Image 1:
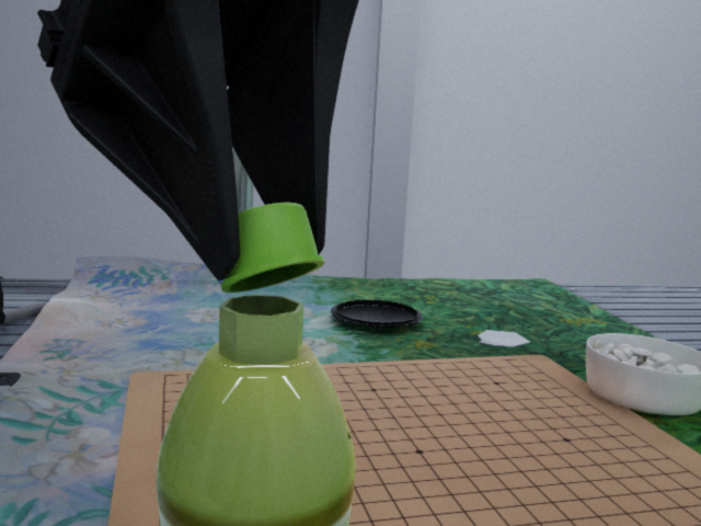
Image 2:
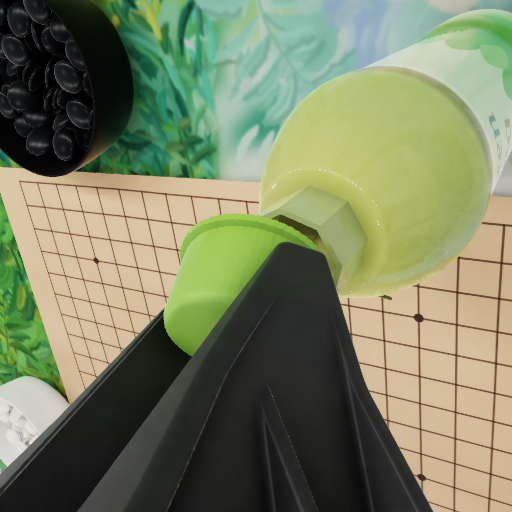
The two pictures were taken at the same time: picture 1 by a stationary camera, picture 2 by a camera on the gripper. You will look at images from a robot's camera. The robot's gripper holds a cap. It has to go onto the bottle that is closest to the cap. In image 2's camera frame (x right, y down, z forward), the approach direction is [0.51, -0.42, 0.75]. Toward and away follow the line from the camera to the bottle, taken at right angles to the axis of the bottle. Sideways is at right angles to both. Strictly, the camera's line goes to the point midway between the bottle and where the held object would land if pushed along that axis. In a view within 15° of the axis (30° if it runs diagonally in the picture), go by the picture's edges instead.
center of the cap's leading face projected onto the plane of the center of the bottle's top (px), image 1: [273, 307]
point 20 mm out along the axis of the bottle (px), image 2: [244, 304]
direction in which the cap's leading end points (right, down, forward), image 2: [0.21, -0.76, 0.61]
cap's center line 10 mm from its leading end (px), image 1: [265, 246]
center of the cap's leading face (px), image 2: [254, 265]
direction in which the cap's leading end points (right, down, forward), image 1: [0.28, 0.95, -0.15]
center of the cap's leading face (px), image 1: [273, 277]
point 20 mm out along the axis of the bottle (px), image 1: [263, 242]
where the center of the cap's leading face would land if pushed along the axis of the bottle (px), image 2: [276, 247]
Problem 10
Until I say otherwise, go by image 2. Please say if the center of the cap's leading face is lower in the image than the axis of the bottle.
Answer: no
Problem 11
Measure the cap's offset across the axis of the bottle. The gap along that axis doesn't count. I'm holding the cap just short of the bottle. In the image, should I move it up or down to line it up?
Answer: down
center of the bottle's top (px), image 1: [262, 305]
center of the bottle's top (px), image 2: [289, 262]
